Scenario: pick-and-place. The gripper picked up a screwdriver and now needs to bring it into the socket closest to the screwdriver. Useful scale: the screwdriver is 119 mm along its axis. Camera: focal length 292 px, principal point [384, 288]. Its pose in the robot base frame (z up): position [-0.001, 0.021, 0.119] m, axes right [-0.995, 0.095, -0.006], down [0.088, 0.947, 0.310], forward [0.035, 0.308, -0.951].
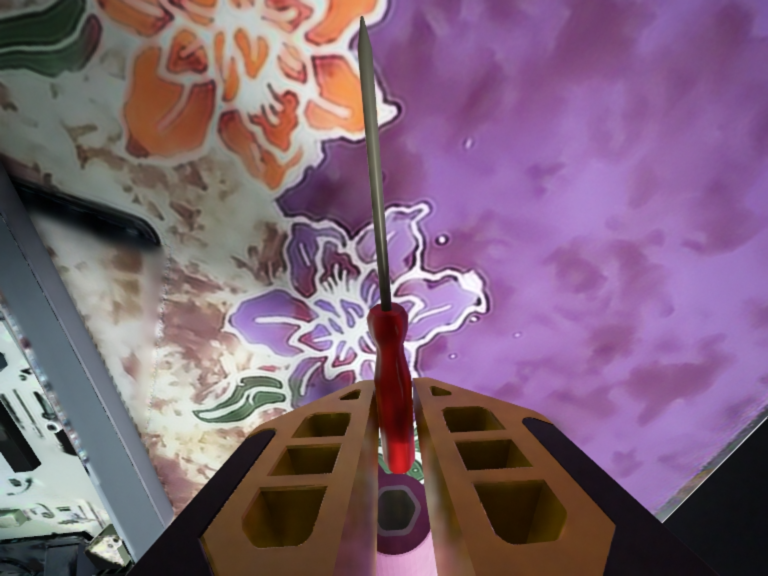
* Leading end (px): [399, 464]
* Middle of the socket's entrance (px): [394, 508]
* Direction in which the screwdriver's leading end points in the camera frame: [0.08, 0.93, 0.36]
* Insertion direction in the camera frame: [0.09, 0.95, 0.31]
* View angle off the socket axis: 35.0 deg
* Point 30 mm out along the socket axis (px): [386, 441]
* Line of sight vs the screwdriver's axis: 37.4 deg
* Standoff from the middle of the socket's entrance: 18.3 mm
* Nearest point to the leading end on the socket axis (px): [389, 469]
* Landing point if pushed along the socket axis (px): [403, 503]
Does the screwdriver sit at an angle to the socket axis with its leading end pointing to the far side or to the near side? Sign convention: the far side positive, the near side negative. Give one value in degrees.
3.4
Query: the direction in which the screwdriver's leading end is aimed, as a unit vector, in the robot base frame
[0.01, 1.00, -0.06]
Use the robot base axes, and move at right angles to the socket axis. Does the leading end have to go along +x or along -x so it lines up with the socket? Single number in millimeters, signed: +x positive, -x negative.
3.5
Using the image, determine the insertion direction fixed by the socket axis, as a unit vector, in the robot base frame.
[0.00, 1.00, 0.00]
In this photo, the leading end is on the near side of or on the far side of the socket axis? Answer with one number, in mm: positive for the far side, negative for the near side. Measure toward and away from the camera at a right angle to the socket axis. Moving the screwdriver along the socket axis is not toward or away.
1.4
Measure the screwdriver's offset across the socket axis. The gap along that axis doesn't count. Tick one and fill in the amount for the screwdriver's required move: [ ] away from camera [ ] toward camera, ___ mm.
Toward camera, 1.4 mm
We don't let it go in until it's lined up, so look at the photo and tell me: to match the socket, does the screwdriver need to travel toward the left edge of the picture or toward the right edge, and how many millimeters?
Toward the left edge, 3.6 mm
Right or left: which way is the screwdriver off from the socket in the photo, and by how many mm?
Right, 3.6 mm
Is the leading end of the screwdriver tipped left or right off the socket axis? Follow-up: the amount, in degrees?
Left, 0.6 deg
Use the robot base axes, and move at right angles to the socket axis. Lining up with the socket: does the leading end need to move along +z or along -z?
+z
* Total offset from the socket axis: 3.8 mm
